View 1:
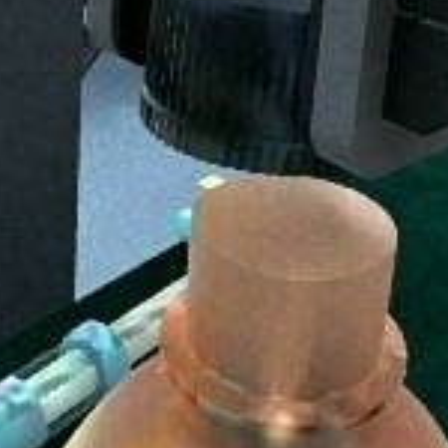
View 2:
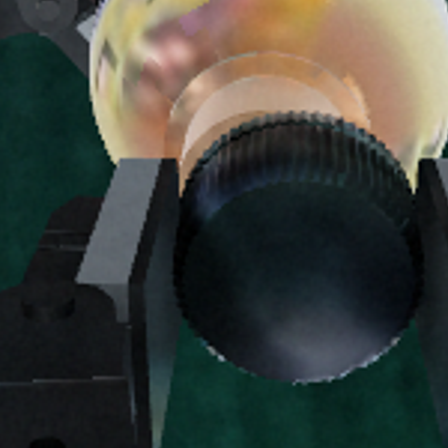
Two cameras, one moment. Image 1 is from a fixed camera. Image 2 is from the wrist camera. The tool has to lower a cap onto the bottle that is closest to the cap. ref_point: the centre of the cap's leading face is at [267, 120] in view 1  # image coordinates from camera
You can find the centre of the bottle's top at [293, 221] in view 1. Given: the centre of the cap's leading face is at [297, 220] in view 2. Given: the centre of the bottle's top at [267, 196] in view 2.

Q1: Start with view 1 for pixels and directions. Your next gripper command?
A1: Move the cap 4.2 mm to the right and 1.2 mm nearer to the camera. Then slide it straight on.
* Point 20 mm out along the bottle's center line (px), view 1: [309, 64]
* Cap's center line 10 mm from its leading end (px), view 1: [276, 39]
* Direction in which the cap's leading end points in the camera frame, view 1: [-0.10, 0.96, 0.25]
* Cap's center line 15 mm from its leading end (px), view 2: [298, 276]
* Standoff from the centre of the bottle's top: 12.0 mm
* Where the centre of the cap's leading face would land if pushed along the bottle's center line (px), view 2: [296, 183]
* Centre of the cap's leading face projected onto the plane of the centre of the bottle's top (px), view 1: [259, 212]
